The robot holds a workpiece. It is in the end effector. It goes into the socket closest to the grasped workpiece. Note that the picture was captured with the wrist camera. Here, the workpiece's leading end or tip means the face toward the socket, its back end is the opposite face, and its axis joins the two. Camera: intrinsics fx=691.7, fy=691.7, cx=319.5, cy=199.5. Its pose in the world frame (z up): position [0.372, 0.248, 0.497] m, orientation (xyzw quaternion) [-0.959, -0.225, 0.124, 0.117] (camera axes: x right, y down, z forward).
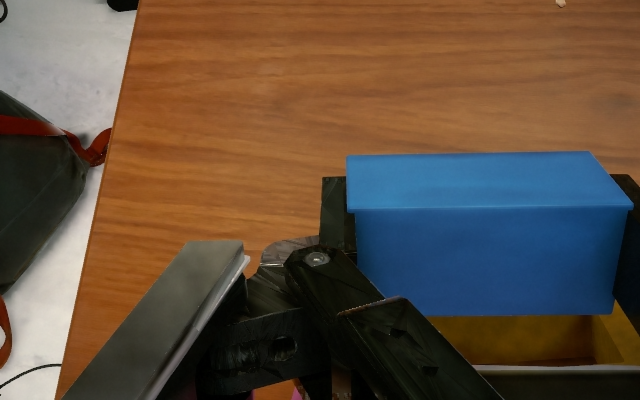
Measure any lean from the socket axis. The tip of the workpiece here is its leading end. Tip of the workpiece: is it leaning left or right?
Left.

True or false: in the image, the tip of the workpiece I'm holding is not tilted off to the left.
False

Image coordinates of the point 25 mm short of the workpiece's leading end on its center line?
(477, 190)

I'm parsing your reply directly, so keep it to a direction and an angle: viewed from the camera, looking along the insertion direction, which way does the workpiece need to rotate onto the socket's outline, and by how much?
clockwise 5°

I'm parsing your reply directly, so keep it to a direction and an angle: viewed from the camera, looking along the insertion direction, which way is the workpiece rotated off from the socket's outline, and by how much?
counterclockwise 5°

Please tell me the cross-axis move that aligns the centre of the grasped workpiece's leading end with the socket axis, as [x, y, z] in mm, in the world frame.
[-1.2, 5.5, -8.1]

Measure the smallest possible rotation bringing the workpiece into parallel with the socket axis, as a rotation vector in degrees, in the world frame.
[-6, -9, 7]

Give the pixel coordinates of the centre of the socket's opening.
(480, 339)

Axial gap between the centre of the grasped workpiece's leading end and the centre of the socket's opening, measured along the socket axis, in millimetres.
21 mm

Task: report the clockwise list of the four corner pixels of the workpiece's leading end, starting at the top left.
(346, 252), (574, 250), (613, 316), (348, 318)

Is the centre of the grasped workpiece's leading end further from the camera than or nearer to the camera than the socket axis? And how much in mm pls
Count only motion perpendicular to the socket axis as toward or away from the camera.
nearer, 10 mm

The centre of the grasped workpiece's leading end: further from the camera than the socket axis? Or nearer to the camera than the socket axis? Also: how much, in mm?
nearer, 10 mm

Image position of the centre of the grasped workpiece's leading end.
(469, 282)

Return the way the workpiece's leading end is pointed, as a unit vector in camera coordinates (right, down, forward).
[0.03, 0.89, 0.45]

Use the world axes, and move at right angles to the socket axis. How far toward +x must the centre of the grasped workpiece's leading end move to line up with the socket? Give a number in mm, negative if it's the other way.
-1

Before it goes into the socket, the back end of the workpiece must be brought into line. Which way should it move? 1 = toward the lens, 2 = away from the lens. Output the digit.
2

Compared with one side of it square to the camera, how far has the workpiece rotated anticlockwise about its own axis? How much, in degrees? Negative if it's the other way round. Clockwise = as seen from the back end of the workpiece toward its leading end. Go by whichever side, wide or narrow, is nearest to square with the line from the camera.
12

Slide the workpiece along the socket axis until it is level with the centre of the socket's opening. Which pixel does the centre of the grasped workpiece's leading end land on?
(477, 358)

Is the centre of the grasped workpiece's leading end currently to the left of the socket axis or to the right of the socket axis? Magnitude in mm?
left, 1 mm
